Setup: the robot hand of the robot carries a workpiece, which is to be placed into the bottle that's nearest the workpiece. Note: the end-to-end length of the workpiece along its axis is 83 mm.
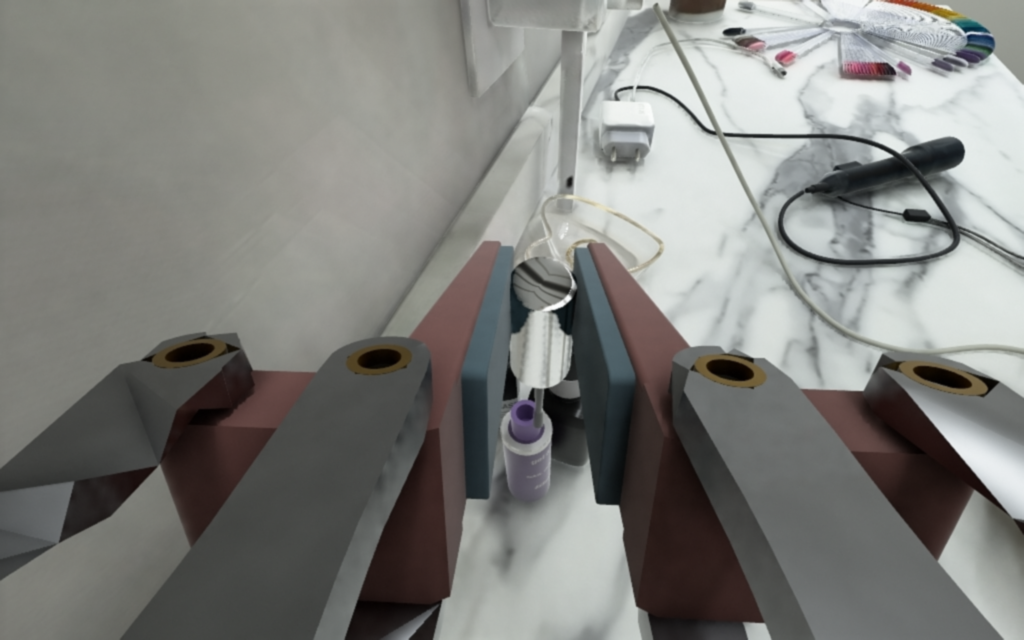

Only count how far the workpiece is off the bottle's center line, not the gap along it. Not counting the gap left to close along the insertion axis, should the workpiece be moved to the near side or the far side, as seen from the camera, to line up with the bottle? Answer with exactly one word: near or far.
far

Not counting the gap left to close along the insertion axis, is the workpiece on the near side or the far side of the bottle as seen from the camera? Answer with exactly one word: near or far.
near

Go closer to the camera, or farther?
Farther.

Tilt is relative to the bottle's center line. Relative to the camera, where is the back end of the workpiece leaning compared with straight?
Toward the camera

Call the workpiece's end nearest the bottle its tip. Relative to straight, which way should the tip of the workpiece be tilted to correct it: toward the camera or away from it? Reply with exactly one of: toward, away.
toward

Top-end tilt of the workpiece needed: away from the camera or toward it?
The top end needs tilting 9° away from the camera.

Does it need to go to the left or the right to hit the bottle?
left
